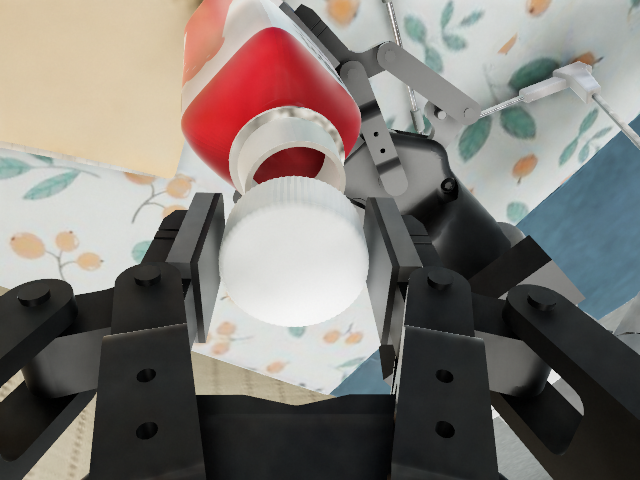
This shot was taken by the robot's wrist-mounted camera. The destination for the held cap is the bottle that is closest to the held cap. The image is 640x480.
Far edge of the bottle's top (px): [308, 227]
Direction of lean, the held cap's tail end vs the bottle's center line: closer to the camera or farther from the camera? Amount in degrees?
Closer, 10°
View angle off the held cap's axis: 30°
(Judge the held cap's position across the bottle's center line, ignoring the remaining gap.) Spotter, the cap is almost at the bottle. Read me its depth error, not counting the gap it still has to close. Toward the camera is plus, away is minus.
-4 mm
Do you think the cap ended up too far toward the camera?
No
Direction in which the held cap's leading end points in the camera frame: [-0.04, -0.51, 0.86]
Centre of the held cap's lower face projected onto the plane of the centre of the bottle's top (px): [283, 202]
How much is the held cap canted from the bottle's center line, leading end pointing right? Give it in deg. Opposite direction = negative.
8
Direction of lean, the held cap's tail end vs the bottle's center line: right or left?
Left
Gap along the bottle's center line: 20 mm
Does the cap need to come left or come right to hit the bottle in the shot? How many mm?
Right, 5 mm
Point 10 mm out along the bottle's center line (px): [302, 205]
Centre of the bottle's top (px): [296, 188]
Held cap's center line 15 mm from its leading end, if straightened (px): [304, 273]
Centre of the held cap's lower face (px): [294, 239]
